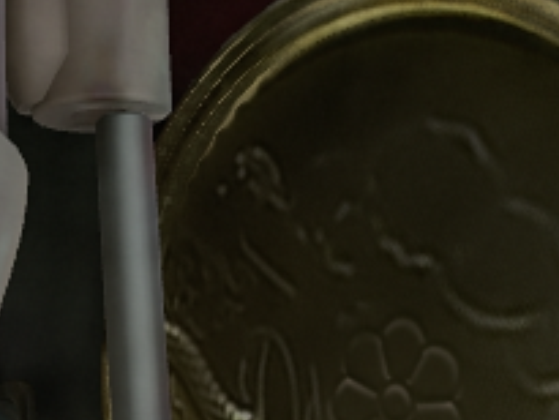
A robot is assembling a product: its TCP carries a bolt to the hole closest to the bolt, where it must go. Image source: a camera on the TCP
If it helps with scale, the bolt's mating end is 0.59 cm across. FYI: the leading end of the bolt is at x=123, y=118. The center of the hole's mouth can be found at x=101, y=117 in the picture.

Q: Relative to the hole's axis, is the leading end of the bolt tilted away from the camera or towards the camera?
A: Away
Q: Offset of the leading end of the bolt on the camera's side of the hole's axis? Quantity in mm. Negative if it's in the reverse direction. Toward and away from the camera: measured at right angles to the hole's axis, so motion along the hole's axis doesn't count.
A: 2.8
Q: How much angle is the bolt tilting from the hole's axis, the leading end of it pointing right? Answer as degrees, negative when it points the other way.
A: -0.5
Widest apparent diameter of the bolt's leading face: 57 px
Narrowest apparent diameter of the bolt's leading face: 18 px
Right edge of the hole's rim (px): x=131, y=115
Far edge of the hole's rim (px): x=102, y=124
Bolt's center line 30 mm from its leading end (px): x=140, y=405
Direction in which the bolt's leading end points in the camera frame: [-0.07, -0.98, 0.21]
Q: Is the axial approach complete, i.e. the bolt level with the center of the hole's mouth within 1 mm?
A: Yes
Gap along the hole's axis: 0.9 mm
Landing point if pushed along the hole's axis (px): x=122, y=109
